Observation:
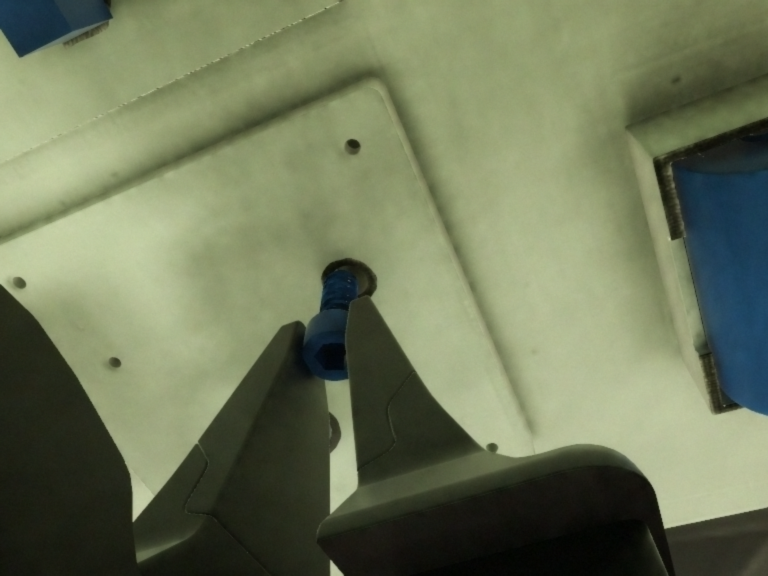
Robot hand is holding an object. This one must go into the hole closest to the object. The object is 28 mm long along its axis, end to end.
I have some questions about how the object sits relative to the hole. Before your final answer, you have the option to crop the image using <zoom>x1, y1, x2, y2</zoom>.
<zoom>270, 230, 420, 380</zoom>
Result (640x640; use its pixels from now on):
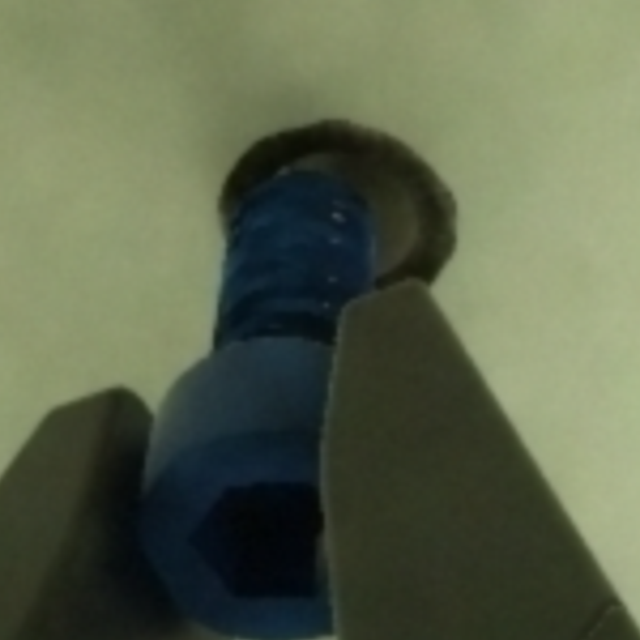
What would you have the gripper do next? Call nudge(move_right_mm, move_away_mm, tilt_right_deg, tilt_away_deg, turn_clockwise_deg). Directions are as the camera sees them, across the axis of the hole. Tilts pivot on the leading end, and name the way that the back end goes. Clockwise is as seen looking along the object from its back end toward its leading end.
nudge(1.8, -0.2, -4, 1, 0)
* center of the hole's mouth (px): (338, 222)
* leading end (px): (302, 230)
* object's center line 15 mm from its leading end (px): (287, 384)
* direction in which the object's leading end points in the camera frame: [-0.01, -0.51, 0.86]
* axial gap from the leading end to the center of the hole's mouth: 1.4 mm
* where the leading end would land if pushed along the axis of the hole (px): (306, 217)
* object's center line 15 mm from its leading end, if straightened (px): (263, 383)
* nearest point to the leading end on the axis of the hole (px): (335, 235)
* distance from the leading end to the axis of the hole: 1.8 mm
